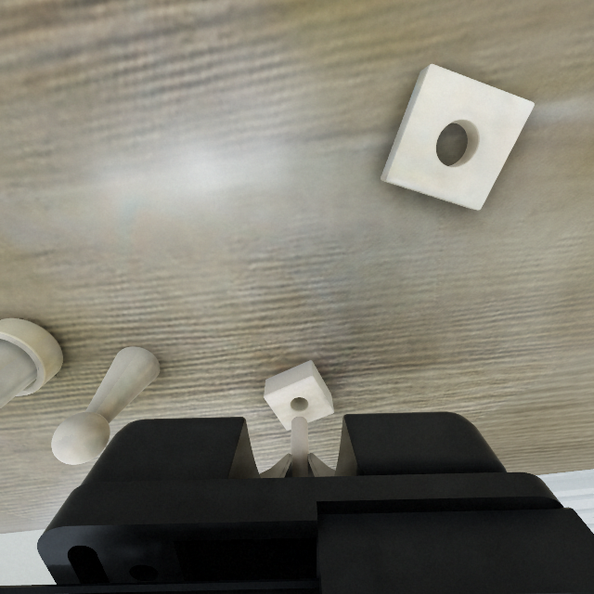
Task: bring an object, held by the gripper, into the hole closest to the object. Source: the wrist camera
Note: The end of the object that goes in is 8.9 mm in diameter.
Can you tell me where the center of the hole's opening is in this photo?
(299,404)

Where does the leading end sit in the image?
(299,421)

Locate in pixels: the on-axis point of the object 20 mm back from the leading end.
(299,453)

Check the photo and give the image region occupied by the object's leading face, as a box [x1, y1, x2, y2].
[291, 415, 307, 427]

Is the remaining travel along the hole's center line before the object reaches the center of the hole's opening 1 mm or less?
no

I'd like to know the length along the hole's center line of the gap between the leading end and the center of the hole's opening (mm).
4.8 mm

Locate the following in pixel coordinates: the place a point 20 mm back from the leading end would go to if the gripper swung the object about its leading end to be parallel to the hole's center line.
(300,453)

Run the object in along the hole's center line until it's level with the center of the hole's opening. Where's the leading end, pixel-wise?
(299,415)

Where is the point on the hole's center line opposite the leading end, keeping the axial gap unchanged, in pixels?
(299,411)

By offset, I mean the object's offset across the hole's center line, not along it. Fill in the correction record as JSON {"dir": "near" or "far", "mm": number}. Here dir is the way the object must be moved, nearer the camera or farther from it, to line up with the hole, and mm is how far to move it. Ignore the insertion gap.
{"dir": "near", "mm": 7.5}

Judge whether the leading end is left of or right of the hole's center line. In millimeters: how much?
left, 0.3 mm

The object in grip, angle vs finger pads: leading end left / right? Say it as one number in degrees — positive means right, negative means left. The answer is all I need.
0

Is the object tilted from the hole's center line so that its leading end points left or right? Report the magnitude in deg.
right, 1°

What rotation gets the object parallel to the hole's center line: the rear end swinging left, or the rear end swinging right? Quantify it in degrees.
right, 1°
